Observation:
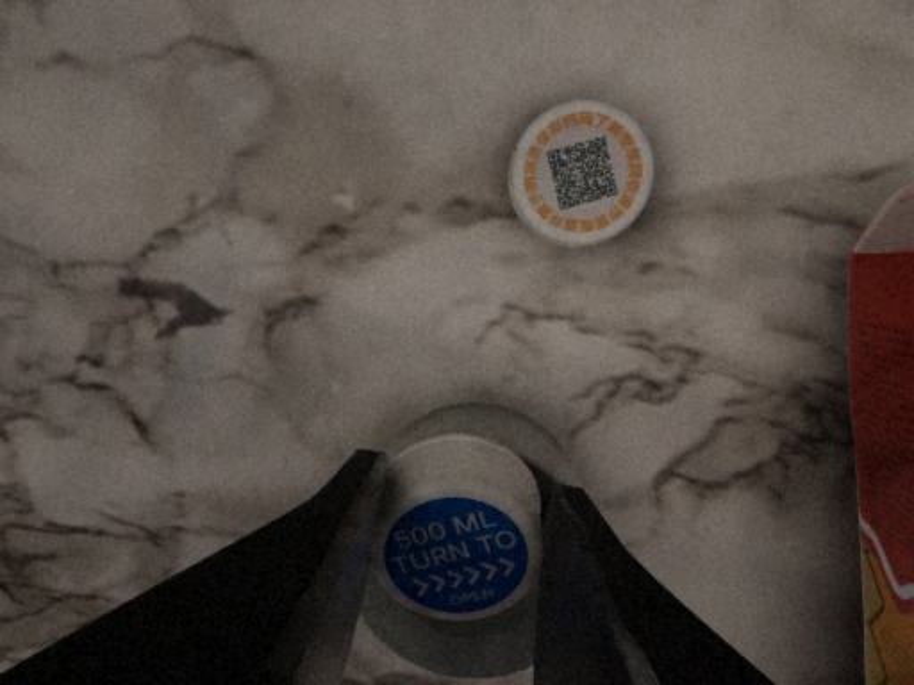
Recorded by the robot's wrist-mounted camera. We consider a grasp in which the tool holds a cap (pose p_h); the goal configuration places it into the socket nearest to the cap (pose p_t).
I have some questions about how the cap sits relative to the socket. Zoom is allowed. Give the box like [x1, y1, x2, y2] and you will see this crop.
[140, 135, 690, 685]
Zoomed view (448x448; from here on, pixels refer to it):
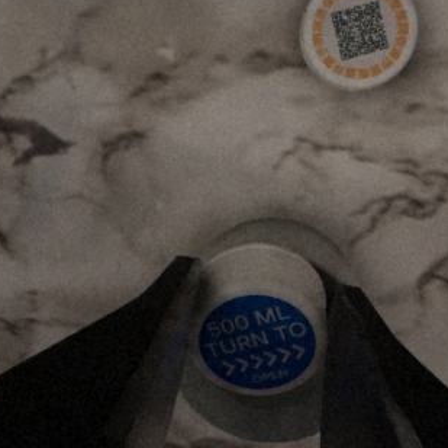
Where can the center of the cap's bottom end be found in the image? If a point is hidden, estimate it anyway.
(259, 300)
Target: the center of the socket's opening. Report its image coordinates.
(266, 351)
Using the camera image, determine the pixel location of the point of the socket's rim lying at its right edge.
(330, 363)
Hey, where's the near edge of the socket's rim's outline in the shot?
(276, 291)
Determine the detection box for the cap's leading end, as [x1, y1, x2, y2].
[193, 242, 325, 353]
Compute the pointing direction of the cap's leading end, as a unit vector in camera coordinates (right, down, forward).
[0.03, -0.37, 0.93]
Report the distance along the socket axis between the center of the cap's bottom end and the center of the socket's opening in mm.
5.1 mm
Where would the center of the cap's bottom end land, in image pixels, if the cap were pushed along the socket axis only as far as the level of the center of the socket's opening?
(260, 291)
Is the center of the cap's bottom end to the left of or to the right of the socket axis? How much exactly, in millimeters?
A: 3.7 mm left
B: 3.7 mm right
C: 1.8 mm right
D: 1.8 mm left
A
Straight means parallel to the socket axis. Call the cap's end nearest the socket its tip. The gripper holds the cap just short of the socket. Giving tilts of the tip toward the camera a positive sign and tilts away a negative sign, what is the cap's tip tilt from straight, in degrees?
+11°
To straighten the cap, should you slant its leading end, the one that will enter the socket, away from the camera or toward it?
away
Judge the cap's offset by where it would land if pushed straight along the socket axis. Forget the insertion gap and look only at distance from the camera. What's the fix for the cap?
Move it away from the camera.
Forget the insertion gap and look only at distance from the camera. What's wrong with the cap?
Too close to the camera.
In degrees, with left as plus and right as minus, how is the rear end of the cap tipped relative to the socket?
-5°
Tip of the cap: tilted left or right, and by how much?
Left by 5°
